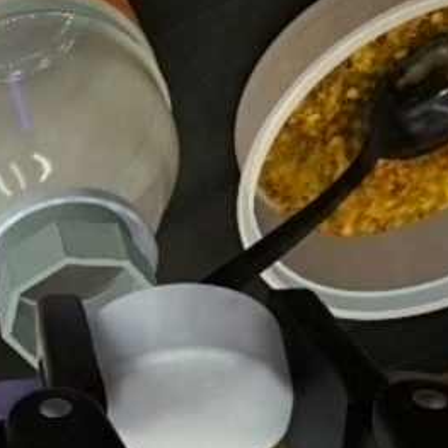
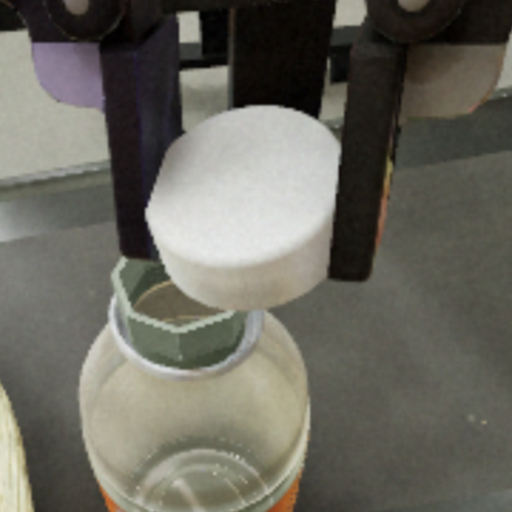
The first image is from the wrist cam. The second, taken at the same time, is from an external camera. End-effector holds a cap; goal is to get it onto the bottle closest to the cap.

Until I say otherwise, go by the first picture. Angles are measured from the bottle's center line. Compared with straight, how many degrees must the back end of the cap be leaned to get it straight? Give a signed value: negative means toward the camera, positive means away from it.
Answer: -3.3°
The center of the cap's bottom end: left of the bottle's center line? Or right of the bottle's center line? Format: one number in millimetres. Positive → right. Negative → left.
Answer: 13.2
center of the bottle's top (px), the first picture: (82, 318)
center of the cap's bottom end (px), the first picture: (176, 351)
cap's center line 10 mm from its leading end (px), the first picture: (182, 401)
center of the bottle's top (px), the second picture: (182, 273)
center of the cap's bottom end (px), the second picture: (252, 231)
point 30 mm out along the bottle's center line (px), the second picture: (175, 158)
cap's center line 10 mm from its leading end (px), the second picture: (244, 195)
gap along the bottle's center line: 12.8 mm
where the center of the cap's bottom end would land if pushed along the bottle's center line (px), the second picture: (249, 275)
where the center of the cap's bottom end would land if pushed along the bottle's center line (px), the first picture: (156, 300)
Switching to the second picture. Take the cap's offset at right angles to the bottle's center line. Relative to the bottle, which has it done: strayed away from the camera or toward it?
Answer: toward
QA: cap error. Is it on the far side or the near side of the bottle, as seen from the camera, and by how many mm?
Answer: Near side, 0.8 mm
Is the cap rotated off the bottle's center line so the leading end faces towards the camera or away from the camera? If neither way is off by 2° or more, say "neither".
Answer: away
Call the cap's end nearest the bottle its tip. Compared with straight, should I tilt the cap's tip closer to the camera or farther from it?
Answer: Closer to the camera.
